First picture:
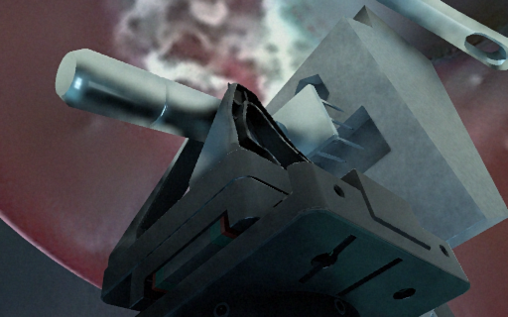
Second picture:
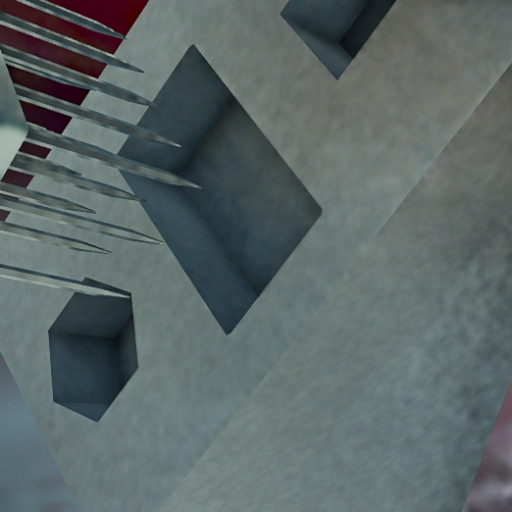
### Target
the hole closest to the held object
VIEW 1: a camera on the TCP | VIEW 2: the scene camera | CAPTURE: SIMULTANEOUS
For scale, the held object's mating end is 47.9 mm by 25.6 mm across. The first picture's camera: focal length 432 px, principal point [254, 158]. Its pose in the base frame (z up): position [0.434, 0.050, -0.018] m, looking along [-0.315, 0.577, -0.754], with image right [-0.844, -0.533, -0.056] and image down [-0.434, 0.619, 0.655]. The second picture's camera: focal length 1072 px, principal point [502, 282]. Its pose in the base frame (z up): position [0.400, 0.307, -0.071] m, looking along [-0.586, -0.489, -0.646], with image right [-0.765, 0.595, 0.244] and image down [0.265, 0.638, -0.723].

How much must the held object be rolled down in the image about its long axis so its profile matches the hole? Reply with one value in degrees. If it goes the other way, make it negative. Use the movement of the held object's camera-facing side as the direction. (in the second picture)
-1

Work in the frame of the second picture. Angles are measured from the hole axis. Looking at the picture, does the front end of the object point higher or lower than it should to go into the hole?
lower

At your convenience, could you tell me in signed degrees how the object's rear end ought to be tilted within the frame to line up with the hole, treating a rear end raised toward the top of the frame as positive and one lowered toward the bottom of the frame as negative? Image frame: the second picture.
-2°

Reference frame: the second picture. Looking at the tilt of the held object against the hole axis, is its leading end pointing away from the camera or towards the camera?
towards

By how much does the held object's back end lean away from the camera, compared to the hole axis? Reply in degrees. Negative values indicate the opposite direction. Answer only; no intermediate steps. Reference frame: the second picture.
9
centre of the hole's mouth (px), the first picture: [342, 156]
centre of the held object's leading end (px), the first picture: [320, 155]
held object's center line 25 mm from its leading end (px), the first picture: [290, 146]
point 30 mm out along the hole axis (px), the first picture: [306, 154]
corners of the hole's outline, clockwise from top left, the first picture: [302, 162], [362, 104], [391, 150], [324, 205]
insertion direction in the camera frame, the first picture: [0.76, 0.04, 0.65]
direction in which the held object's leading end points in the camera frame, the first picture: [0.68, 0.18, 0.71]
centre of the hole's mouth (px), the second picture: [209, 183]
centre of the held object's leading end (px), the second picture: [127, 161]
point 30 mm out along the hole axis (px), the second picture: [72, 145]
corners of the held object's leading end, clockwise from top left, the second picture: [126, 36], [203, 187], [128, 300], [65, 139]
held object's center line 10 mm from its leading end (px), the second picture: [74, 144]
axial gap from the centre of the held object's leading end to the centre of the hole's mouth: 19.0 mm
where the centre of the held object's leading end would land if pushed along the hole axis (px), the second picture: [210, 184]
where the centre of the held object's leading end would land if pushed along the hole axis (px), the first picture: [342, 157]

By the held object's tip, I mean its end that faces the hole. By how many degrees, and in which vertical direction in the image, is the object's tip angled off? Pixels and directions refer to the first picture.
8° down

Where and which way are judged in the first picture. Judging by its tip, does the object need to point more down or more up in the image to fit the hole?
up
